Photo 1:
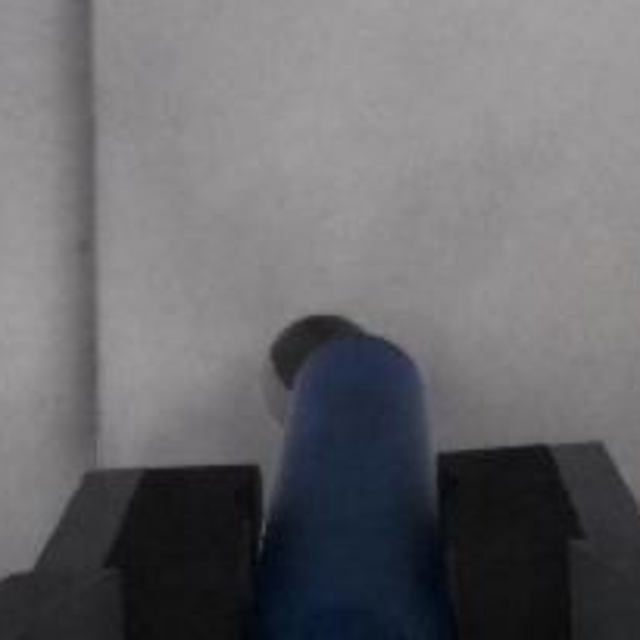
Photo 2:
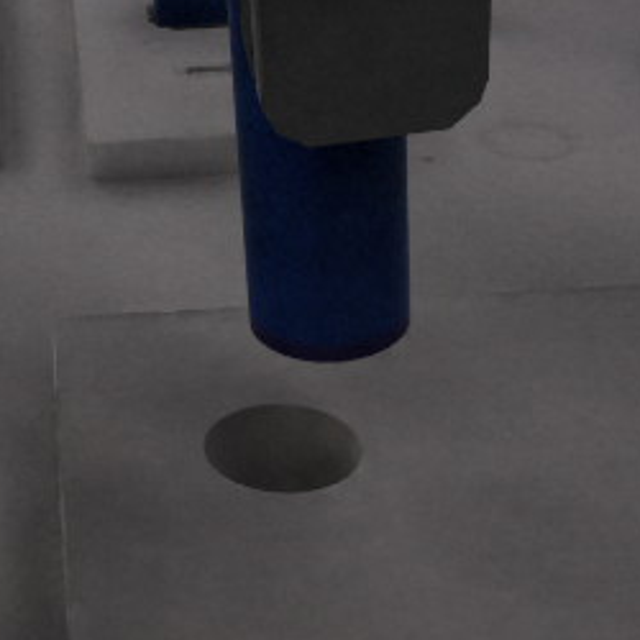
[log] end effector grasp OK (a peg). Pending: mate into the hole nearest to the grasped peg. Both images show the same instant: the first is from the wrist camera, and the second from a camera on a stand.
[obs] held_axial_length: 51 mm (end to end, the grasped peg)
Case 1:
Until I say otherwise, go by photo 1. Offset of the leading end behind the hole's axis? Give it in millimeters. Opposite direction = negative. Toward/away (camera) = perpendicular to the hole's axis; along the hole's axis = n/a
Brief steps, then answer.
Photo 1: leading end at (359, 398), hole at (322, 377)
Photo 2: leading end at (329, 322), hole at (282, 445)
Let g be the gap along the axis, d the offset away from photo 1's camera, and s the offset to the right in photo 1
s ≈ 5.0 mm
In photo 1 it looks 1.5 mm out along the axis: 0.32 g + 0.95 d - 0.05 s = 1.5
In photo 2 it looks 12.5 mm out along the axis: 0.82 g + 0.01 d - 0.57 s = 12.5
Solving: g = 18.8 mm, d = -4.5 mm
So: -4.5
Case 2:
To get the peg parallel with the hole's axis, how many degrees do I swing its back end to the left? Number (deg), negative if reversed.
1
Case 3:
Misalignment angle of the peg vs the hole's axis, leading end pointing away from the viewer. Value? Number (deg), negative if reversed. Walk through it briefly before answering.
If it were straight, the peg would be seen about 19° from end-on
It's seen about 23° from end-on
Its back end leans 23 - 19 = 4° away from the viewer, so its leading end points toward the viewer
So: -4
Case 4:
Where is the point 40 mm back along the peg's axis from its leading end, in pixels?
(350, 618)
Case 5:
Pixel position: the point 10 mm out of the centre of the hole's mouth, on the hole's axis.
(317, 404)
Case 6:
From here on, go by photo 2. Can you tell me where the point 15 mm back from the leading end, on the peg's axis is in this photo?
(323, 190)
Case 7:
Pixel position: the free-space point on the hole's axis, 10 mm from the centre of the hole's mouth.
(284, 368)
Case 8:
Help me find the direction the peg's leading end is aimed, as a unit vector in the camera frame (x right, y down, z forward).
[0.14, 0.86, 0.50]
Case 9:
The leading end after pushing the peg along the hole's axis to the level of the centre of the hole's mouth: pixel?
(324, 474)
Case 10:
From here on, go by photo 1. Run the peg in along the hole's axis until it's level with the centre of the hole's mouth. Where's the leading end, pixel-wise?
(362, 349)
